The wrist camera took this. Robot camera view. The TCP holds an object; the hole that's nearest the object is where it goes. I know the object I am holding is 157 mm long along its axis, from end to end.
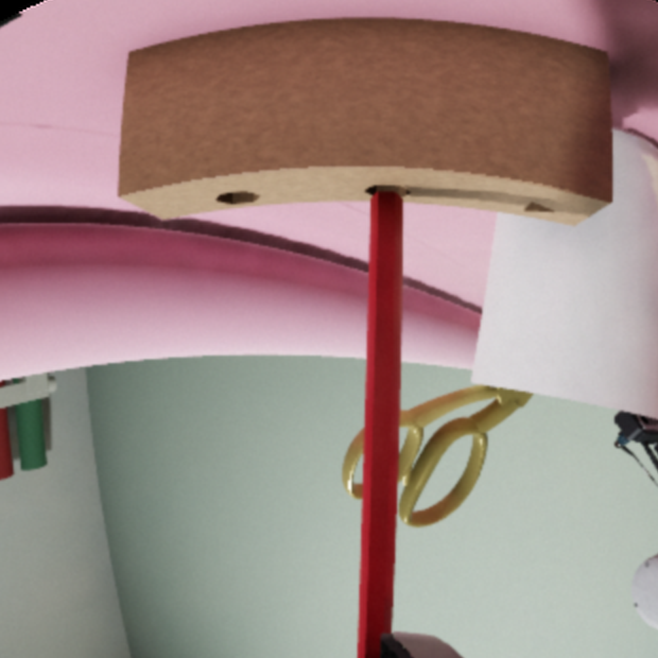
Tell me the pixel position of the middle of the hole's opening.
[387, 191]
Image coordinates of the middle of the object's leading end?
[386, 198]
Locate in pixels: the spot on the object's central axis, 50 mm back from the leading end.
[383, 353]
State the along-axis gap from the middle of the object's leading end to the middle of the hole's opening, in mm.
3 mm
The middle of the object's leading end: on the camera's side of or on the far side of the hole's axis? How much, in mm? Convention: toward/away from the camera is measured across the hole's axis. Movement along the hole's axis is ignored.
camera's side, 2 mm
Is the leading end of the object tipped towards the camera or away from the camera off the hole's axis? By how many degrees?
away, 18°
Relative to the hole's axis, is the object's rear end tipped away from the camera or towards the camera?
towards
